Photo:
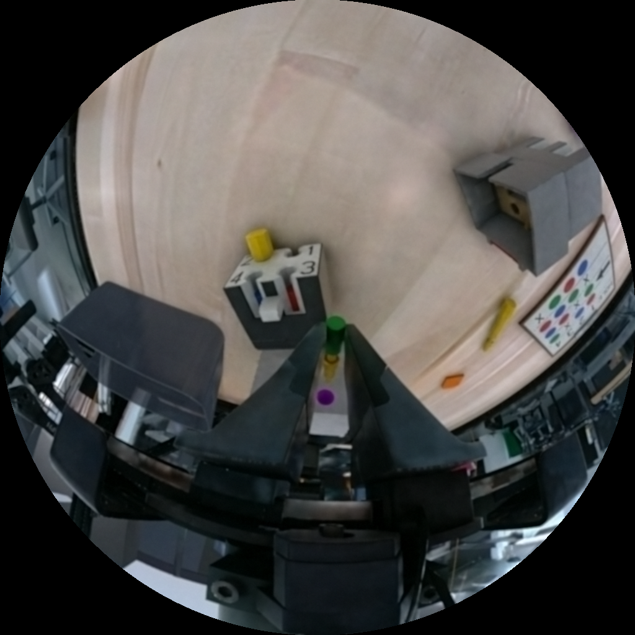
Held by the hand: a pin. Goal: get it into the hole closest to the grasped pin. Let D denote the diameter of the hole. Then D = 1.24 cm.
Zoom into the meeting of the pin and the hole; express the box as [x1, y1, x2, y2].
[270, 330, 370, 430]
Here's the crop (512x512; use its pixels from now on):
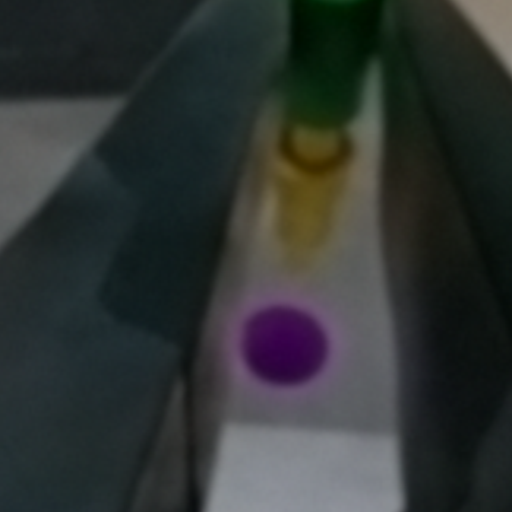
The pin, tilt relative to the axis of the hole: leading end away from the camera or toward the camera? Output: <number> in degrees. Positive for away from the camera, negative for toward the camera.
0
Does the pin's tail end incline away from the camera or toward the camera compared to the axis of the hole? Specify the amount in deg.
0°
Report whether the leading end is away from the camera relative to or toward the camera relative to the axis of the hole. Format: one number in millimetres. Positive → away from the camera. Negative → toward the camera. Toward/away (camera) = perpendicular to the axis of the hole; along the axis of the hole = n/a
-2
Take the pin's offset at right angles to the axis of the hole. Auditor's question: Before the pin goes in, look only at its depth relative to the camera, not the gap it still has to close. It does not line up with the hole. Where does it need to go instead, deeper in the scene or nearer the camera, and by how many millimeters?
Deeper in the scene, 2 mm
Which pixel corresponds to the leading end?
(297, 272)
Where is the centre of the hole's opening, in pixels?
(283, 345)
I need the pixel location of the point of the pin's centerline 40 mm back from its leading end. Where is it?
(323, 73)
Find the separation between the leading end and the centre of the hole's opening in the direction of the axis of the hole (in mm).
26 mm
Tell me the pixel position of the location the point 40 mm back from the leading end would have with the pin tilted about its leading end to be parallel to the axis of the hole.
(348, 79)
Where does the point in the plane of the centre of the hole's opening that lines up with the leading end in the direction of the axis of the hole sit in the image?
(274, 355)
